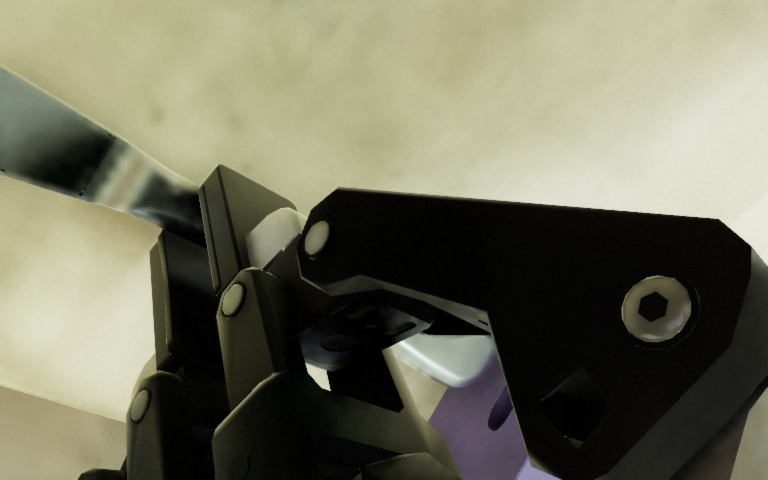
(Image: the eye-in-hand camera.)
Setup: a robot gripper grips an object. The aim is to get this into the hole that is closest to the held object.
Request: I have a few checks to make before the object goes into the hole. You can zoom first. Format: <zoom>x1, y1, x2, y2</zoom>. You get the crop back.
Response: <zoom>400, 250, 590, 440</zoom>
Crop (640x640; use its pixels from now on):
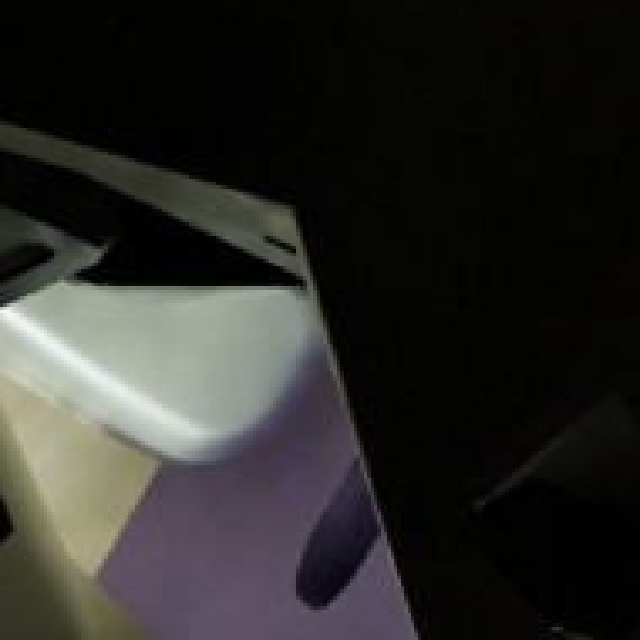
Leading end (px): (303, 377)
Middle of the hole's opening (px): (373, 485)
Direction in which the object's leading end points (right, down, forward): [0.70, 0.41, 0.58]
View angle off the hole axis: 40 degrees
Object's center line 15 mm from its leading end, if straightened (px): (199, 323)
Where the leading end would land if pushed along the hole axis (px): (371, 412)
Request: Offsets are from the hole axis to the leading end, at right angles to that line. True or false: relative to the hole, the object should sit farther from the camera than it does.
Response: False
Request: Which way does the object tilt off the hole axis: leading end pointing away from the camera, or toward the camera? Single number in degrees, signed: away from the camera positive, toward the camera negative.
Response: 2
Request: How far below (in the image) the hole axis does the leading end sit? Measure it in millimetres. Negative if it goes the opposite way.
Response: -6
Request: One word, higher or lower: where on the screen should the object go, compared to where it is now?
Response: lower
